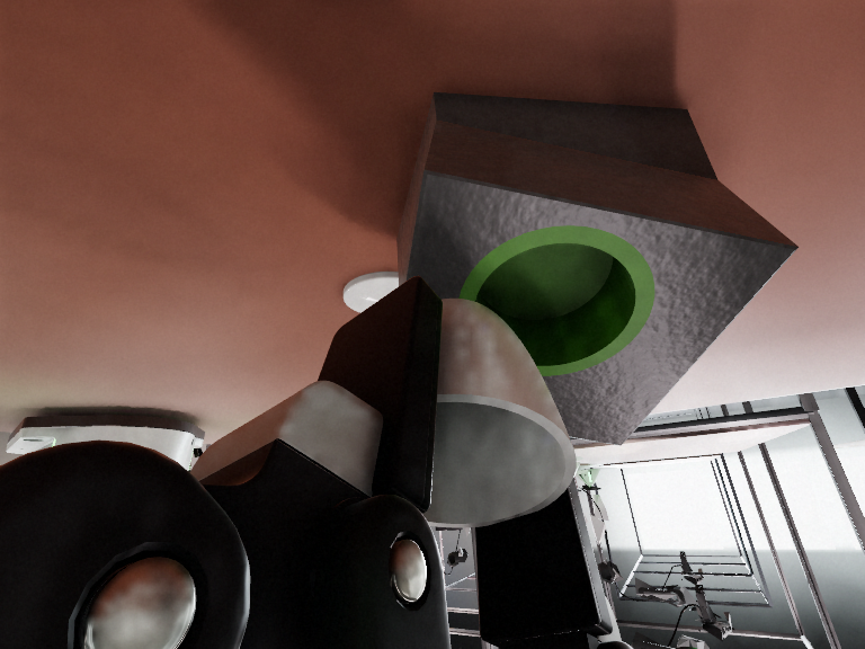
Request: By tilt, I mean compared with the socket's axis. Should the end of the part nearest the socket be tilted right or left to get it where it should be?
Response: right
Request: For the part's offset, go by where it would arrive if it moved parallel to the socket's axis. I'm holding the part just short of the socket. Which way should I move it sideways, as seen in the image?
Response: Right.
